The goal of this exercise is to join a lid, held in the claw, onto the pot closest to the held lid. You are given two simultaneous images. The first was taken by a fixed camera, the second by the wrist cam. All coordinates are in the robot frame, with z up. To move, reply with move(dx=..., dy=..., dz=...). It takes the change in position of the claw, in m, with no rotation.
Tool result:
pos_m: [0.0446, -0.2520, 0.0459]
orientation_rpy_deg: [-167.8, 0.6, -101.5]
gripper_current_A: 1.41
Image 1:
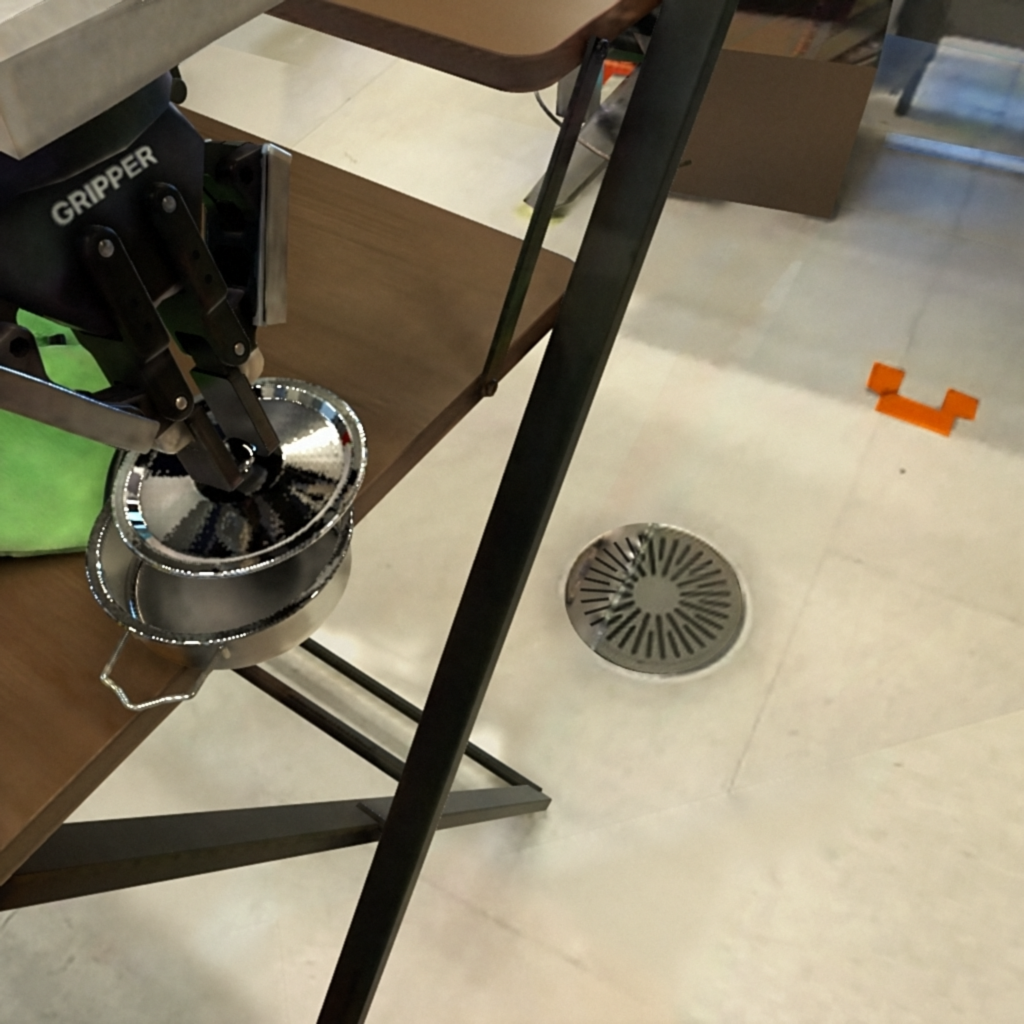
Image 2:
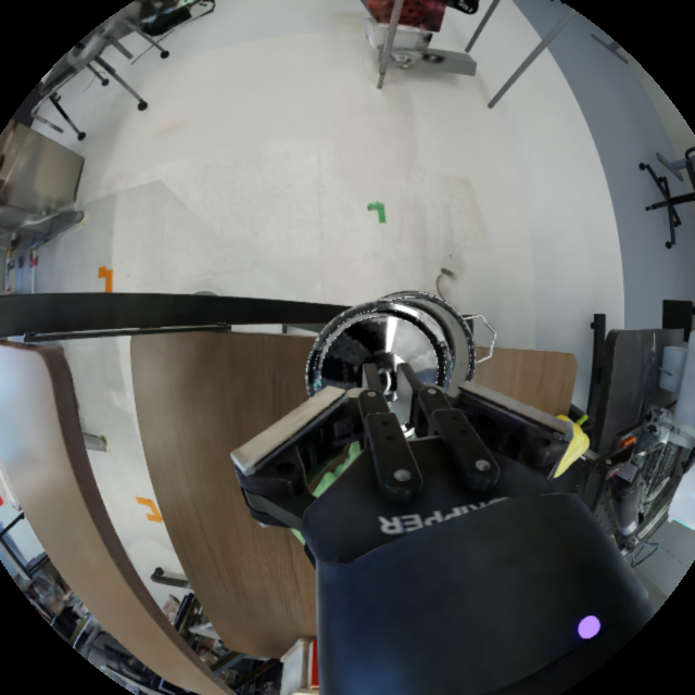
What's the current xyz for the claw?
[0.0446, -0.2520, 0.0459]
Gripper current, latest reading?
1.41 A
